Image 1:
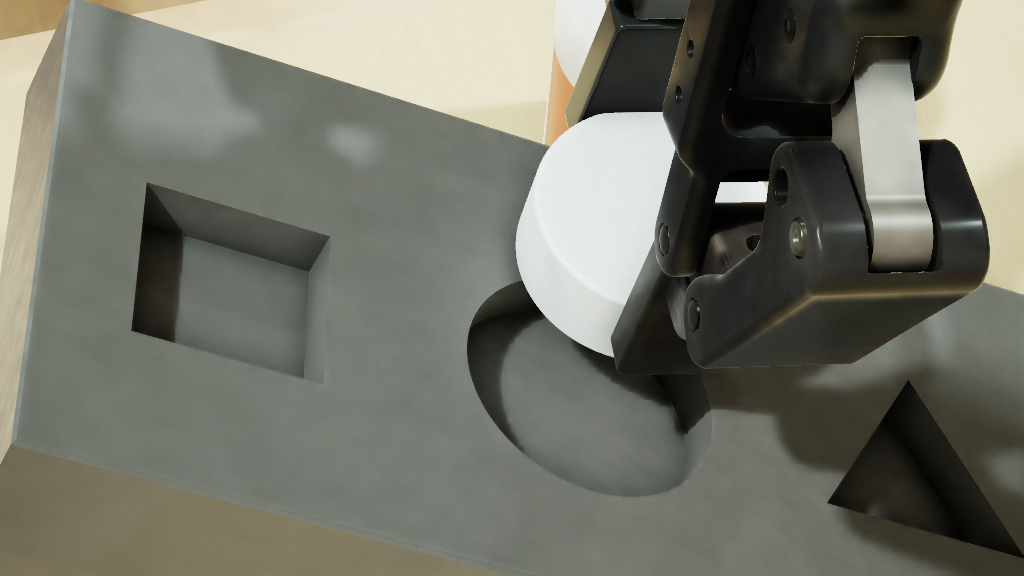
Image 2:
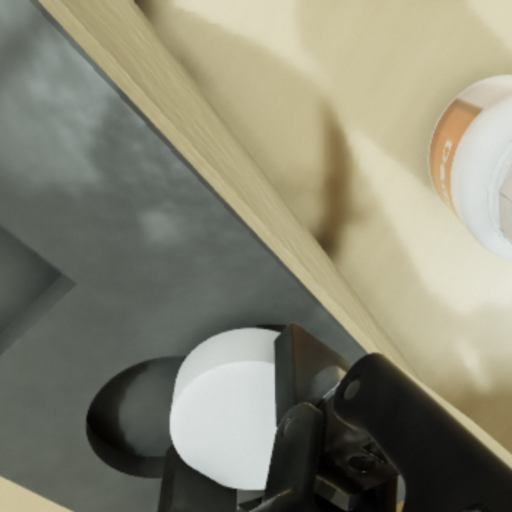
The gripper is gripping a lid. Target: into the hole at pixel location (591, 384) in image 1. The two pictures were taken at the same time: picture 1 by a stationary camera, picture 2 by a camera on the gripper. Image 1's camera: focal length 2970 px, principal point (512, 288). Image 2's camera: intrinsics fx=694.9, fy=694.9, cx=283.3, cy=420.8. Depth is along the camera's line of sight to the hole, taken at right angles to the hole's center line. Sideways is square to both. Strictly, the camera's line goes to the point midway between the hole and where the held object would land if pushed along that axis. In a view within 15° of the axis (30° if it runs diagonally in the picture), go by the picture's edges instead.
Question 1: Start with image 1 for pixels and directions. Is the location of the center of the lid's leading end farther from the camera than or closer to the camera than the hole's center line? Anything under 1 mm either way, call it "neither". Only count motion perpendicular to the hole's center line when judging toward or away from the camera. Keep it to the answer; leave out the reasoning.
farther

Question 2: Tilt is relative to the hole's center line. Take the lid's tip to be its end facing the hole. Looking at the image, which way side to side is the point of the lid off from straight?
Right

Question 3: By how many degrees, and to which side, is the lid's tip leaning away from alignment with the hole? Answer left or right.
8 degrees, right

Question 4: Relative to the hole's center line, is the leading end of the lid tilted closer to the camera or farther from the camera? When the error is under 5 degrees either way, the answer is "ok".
farther
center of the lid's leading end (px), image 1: (634, 259)
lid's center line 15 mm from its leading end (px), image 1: (653, 213)
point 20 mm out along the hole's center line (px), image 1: (640, 316)
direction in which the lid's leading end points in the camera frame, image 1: [-0.19, 0.54, 0.82]
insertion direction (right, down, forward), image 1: [-0.41, 0.61, 0.68]
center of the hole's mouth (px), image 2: (168, 421)
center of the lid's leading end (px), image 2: (252, 394)
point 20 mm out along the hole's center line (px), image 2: (180, 468)
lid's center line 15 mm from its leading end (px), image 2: (251, 427)
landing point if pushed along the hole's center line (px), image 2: (246, 378)
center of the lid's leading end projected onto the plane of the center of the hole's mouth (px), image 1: (616, 284)
